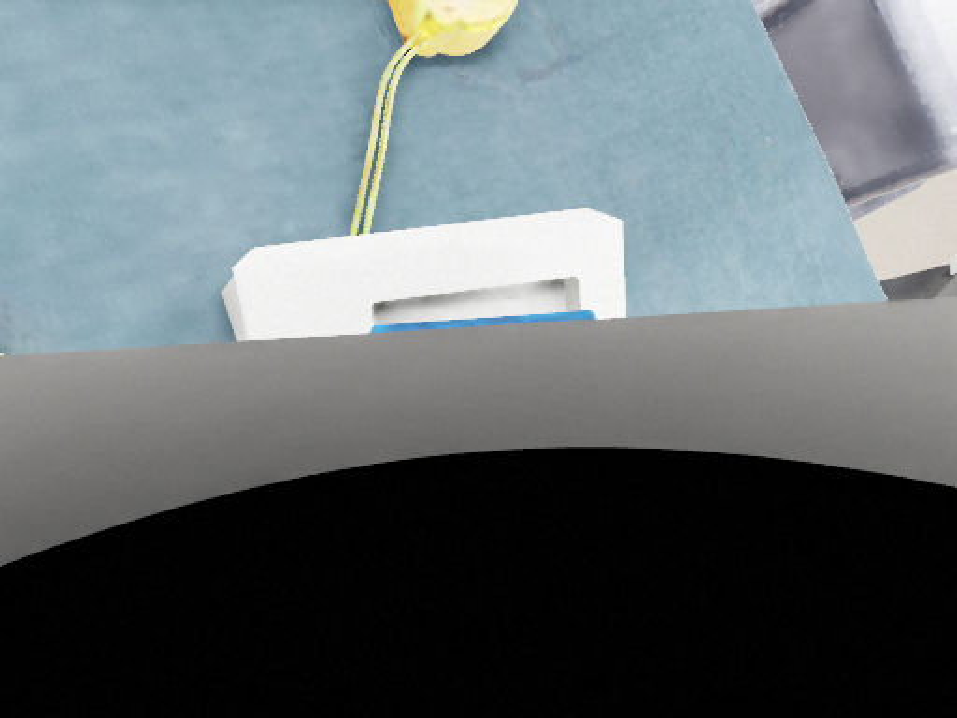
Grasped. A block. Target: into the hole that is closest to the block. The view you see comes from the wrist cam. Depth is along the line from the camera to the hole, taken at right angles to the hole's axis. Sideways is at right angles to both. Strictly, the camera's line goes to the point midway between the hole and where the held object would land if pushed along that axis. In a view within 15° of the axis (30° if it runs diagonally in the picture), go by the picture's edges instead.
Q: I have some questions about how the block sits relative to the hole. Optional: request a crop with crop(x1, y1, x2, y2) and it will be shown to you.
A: crop(200, 150, 610, 560)
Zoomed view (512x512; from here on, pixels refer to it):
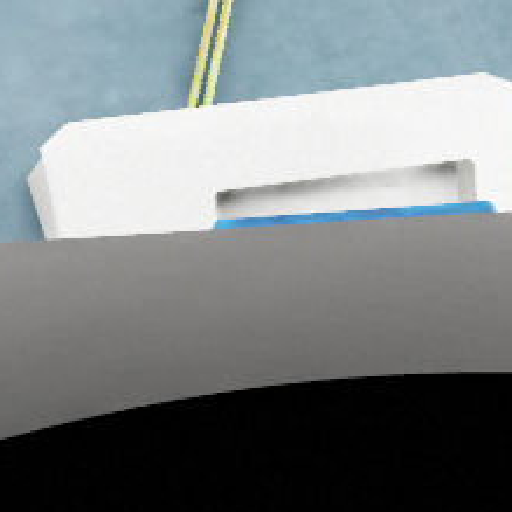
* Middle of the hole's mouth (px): (358, 298)
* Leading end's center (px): (362, 328)
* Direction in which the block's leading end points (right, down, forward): [0.00, -0.49, 0.87]
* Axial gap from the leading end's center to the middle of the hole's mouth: 12.4 mm
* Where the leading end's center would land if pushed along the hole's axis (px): (355, 310)
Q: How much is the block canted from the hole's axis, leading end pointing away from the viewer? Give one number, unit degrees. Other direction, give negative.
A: -8
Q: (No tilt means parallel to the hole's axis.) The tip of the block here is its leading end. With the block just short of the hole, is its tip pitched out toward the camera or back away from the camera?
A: Out toward the camera
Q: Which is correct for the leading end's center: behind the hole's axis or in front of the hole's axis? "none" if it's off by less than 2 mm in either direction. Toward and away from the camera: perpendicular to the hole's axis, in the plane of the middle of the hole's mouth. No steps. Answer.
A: Behind
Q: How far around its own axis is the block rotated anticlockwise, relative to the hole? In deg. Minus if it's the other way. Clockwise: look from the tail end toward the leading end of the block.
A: 0
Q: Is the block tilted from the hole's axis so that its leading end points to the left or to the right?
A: Right
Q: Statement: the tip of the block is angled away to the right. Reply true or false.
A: true
